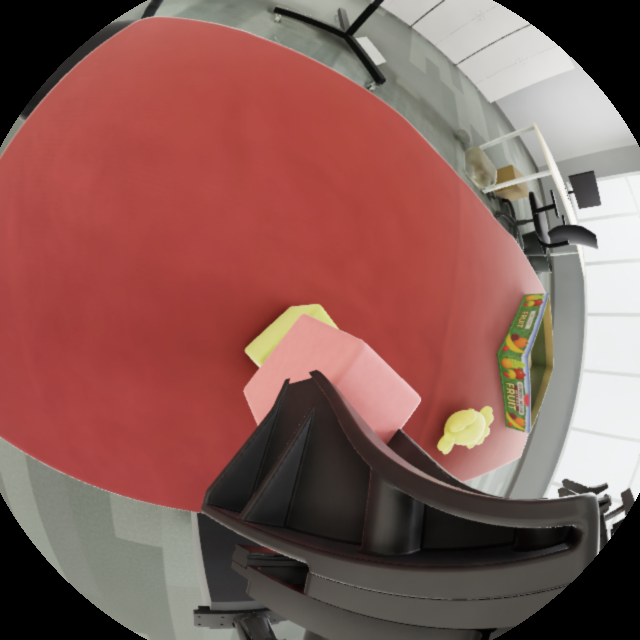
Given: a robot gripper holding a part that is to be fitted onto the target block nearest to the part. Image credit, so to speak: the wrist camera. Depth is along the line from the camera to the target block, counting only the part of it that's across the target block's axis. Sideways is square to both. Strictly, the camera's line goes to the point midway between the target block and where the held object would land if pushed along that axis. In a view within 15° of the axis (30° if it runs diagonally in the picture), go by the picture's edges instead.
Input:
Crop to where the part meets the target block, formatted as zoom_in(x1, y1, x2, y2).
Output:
zoom_in(180, 230, 420, 470)
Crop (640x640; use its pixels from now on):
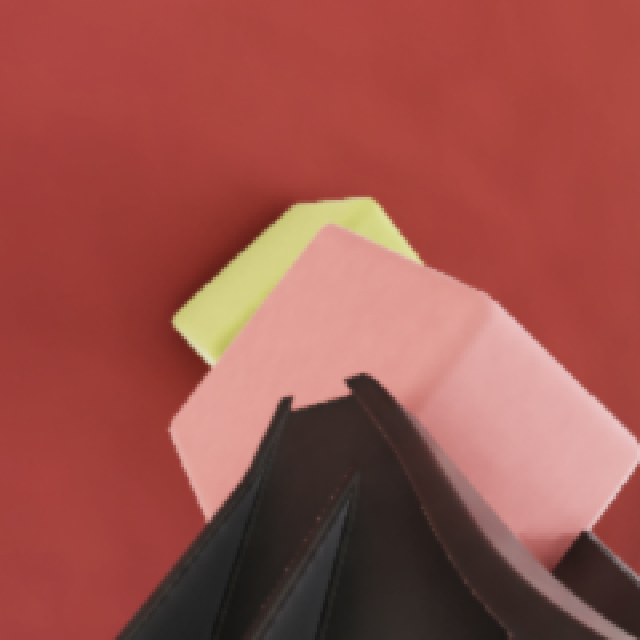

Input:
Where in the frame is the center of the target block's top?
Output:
[366, 353]

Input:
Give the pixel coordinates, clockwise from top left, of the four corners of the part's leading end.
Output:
[324, 218], [481, 354], [349, 524], [165, 425]

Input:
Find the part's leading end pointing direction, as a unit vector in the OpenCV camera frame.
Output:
[-0.45, -0.21, 0.87]

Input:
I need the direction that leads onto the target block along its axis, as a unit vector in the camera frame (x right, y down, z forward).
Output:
[-0.45, -0.01, 0.90]

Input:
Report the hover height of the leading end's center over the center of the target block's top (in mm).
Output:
12.3 mm

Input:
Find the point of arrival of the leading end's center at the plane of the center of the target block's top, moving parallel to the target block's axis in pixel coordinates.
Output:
[318, 378]

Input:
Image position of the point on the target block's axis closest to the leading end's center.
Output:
[387, 361]

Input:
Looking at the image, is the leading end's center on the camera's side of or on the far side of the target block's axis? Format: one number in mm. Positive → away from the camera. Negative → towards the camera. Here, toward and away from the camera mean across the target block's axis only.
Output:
-9.5

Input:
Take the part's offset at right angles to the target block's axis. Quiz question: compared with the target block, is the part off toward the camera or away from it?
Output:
Toward it

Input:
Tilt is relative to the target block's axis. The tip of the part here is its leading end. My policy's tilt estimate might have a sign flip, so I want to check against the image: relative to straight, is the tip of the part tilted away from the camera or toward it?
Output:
The tip is tilted toward the camera.

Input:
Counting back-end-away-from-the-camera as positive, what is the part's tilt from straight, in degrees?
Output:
6 degrees

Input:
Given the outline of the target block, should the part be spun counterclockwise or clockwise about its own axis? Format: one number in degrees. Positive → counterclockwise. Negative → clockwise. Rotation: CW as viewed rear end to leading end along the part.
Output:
-12

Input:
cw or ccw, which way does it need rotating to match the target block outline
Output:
cw

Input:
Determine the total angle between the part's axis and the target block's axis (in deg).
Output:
11°
